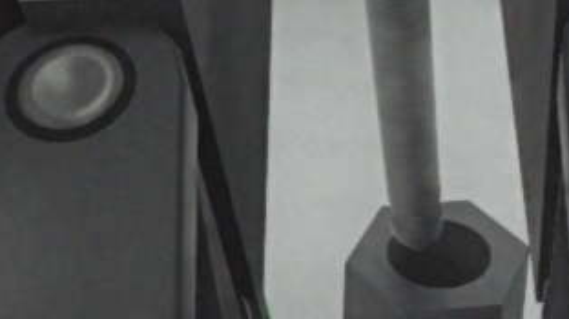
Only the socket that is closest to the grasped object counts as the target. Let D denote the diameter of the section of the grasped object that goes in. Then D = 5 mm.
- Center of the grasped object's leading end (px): (418, 240)
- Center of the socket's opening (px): (439, 252)
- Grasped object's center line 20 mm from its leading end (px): (408, 132)
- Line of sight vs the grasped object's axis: 27.4°
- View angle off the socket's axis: 50.3°
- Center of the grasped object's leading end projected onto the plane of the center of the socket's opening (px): (417, 256)
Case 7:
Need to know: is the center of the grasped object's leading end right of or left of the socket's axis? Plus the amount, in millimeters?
2.1 mm left
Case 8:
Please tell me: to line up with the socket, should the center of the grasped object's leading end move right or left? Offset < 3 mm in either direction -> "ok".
ok
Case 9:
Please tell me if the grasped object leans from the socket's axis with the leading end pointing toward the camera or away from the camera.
Away
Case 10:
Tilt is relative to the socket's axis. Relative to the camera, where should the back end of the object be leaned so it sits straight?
Away from the camera
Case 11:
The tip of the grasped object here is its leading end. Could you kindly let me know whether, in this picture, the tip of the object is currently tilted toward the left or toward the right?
The tip is tilted toward the right.
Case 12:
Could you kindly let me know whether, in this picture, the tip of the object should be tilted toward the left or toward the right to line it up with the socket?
The tip should be tilted toward the left.
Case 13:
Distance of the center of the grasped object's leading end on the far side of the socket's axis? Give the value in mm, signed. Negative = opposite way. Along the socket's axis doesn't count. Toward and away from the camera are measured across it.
-0.8
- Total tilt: 23.9°
